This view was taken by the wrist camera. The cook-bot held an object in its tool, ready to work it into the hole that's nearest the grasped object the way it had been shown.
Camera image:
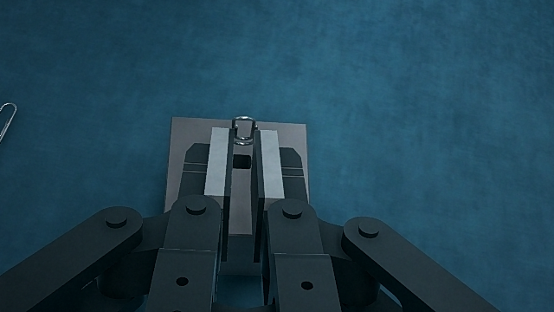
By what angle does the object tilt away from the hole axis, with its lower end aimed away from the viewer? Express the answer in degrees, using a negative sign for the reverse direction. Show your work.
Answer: If it were straight, the object would be seen about 30° from end-on
It's seen about 16° from end-on
Its top leans 30 - 16 = 14° toward the viewer, so its lower end points away from the viewer
Answer: 14
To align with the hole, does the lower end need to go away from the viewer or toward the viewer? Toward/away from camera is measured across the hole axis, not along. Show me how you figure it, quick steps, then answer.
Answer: Lower end at (242, 144), hole at (233, 161)
Gap along the axis ≈ 21.8 mm
Pushed straight in, it lands at (237, 174)
Its miss has a component of 12.7 px toward the viewer
Scale that way ≈ 2.44 px/mm
Offset = 12.7 / 2.44 = 5.2 mm
Answer: Away
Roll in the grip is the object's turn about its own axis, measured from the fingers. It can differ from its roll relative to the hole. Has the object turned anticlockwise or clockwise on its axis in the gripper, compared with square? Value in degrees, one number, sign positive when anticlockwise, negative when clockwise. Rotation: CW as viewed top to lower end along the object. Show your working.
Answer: Across its lower end, its midline runs from (233, 143) to (251, 144)
Square in the fingers, that would run from (233, 143) to (251, 144)
So it's rolled about 0°
Answer: 0
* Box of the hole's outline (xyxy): [215, 153, 251, 169]
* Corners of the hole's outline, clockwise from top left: (216, 153), (251, 155), (251, 169), (215, 167)
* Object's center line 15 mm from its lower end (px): (243, 131)
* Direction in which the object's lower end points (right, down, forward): [-0.08, 0.25, 0.96]
